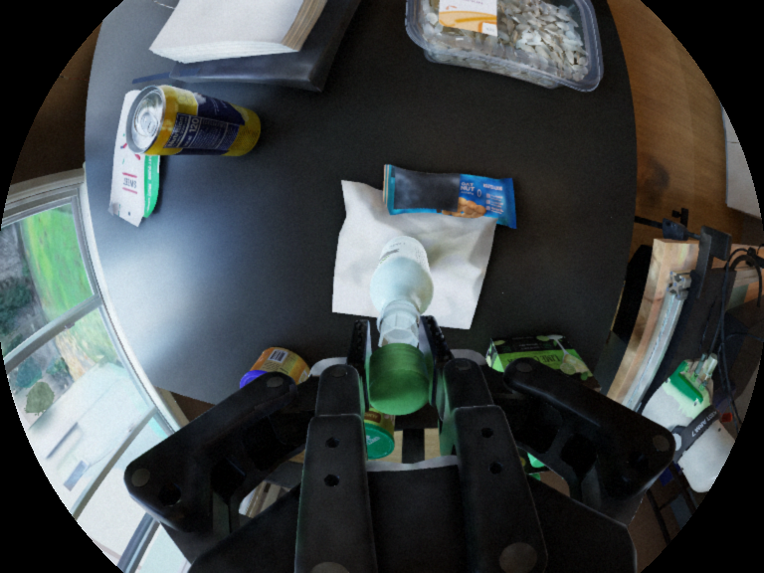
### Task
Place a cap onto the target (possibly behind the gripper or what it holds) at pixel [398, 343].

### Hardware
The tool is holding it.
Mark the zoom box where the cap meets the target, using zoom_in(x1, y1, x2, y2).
zoom_in(320, 280, 450, 410)
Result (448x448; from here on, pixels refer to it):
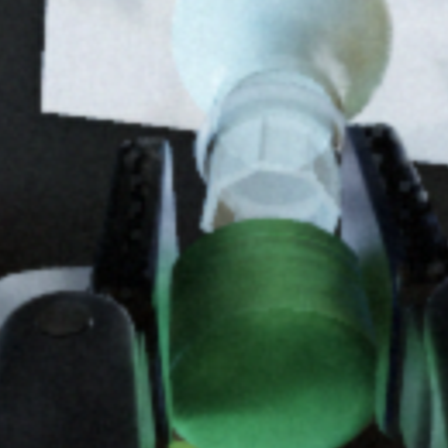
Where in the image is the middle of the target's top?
[270, 219]
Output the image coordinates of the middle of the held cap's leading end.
[266, 301]
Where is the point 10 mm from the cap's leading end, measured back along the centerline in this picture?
[270, 354]
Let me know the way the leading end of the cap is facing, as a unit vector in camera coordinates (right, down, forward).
[0.00, -0.36, 0.93]
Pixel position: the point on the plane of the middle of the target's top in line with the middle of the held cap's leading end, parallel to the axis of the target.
[273, 197]
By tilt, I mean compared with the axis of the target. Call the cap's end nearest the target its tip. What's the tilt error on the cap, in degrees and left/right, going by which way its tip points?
5° left
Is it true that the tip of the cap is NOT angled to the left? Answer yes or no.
no
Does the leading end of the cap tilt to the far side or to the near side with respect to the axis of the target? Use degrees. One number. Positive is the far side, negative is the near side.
1
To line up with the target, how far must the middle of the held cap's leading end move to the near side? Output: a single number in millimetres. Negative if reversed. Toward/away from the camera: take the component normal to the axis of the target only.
-4.0
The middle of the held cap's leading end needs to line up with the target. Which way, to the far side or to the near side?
far side
